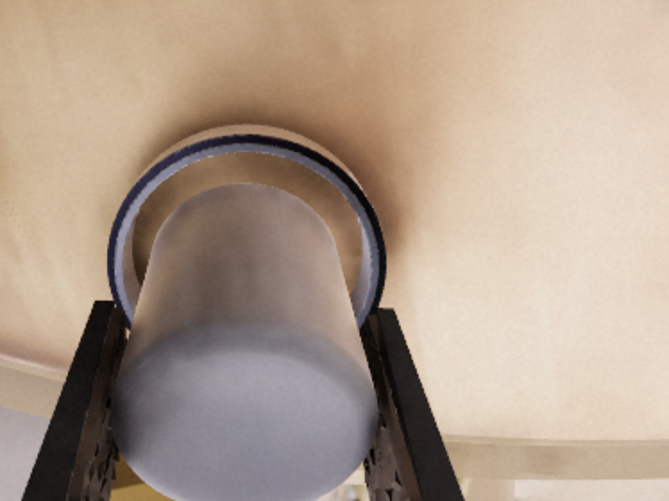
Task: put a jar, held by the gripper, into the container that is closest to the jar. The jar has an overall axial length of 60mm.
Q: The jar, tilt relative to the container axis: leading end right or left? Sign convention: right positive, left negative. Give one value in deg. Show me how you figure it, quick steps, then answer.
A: Leading end at (244, 265)
50 mm back along its center line: (244, 400)
If it were straight, that would be at (239, 365)
The difference has a component of 6.5 px right
At about 5.04 px/mm, that's 6.5 / 5.04 = 1.3 mm
Its back end leans asin(1.3 / 50) = 1° that way, so its leading end points left
Answer: -1

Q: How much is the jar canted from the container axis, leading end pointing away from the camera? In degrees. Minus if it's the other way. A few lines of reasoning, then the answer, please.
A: If it were straight, the jar would be seen about 23° from end-on
It's seen about 33° from end-on
Its back end leans 33 - 23 = 10° farther from the camera, so its leading end points closer to the camera
Answer: -10

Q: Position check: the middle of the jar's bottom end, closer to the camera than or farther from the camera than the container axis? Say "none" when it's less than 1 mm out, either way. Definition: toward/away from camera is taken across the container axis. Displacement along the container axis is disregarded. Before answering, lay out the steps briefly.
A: Leading end at (244, 265), container at (245, 274)
Gap along the axis ≈ 7.3 mm
Pushed straight in, it lands at (244, 255)
Its miss has a component of 19.6 px closer to the camera
Scale that way ≈ 3.26 px/mm
Offset = 19.6 / 3.26 = 6.0 mm
Answer: Closer
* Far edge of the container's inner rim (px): (240, 380)
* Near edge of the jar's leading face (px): (248, 180)
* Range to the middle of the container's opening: 17.5 cm
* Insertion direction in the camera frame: [0.03, -0.39, 0.92]
